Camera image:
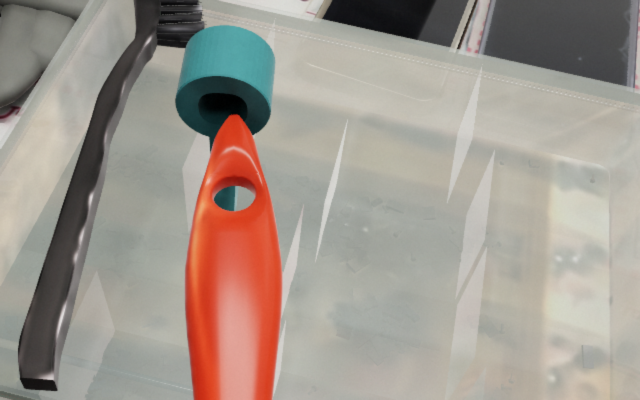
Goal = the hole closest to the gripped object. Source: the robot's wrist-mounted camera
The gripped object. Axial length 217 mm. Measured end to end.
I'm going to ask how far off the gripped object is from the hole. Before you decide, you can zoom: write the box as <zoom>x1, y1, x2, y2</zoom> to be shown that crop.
<zoom>120, 40, 310, 230</zoom>
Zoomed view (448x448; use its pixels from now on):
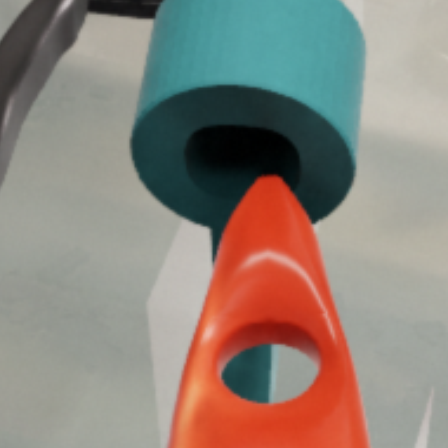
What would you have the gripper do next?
Tilt the gripped object's rear end 5° left, pivoting on its leading end. Shift the gripped object 3.4 mm left and 2.2 mm toward the camera. Then slide it straight in.
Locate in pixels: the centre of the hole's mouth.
[242, 163]
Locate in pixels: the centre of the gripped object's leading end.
[270, 184]
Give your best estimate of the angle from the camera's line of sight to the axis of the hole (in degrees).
48°
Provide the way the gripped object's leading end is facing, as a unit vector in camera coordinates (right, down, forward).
[-0.06, -0.81, 0.58]
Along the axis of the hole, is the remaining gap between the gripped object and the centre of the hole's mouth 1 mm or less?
Yes
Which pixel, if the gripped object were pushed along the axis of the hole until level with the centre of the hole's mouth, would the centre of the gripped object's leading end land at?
[270, 181]
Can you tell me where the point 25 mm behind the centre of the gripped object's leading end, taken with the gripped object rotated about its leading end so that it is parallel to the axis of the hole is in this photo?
[247, 361]
